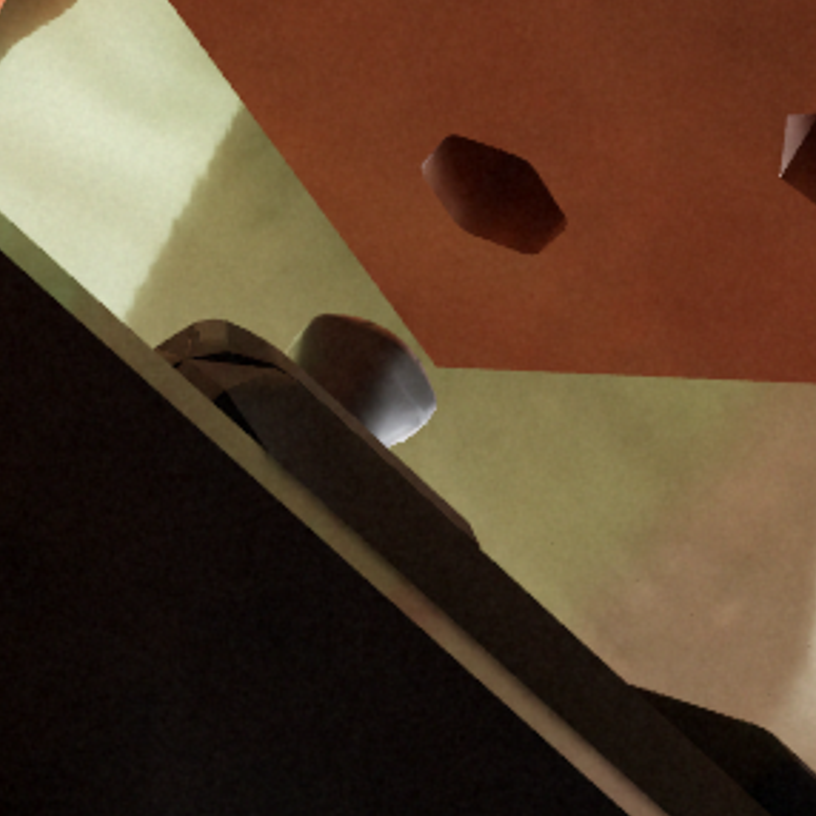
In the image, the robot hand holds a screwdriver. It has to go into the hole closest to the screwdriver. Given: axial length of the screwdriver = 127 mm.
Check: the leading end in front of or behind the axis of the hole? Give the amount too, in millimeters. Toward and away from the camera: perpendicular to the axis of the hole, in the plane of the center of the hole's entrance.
5.5 mm in front

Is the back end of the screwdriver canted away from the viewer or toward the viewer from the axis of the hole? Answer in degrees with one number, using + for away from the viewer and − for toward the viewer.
0

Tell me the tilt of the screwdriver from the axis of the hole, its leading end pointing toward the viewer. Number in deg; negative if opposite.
0

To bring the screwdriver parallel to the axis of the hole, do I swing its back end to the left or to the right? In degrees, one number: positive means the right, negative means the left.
0
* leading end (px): (378, 352)
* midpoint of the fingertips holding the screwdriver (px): (195, 597)
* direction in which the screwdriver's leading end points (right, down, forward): [0.55, -0.72, 0.42]
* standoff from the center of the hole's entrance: 28.1 mm
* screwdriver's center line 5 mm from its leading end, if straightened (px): (353, 387)
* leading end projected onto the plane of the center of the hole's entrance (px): (507, 173)
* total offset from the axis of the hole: 5.5 mm
